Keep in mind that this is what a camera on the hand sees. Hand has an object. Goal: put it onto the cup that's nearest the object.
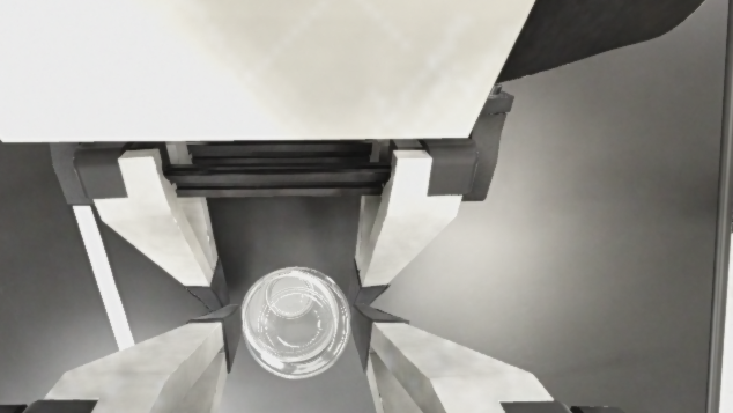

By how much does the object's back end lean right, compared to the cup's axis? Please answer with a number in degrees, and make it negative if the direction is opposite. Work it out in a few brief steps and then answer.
Leading end at [296, 322]
10 mm back along its center line: [296, 326]
If it were straight, that would be at [296, 331]
The difference has a component of 0.3 px left
At about 2.46 px/mm, that's 0.3 / 2.46 = 0.1 mm
Its back end leans asin(0.1 / 10) = 1° that way, so its leading end points right
Final answer: -1
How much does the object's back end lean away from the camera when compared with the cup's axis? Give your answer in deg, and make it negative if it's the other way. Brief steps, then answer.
If it were straight, the object would be seen about 21° from end-on
It's seen about 8° from end-on
Its back end leans 21 - 8 = 13° towards the camera, so its leading end points away from the camera
Final answer: -13
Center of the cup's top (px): [289, 318]
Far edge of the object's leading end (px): [296, 378]
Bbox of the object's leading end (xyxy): [241, 266, 351, 378]
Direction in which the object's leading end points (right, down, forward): [0.00, -0.01, 1.00]
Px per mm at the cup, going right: 2.2
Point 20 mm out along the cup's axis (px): [289, 336]
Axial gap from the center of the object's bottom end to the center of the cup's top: 5.7 mm
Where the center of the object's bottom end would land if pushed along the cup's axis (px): [296, 317]
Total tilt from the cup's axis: 13°
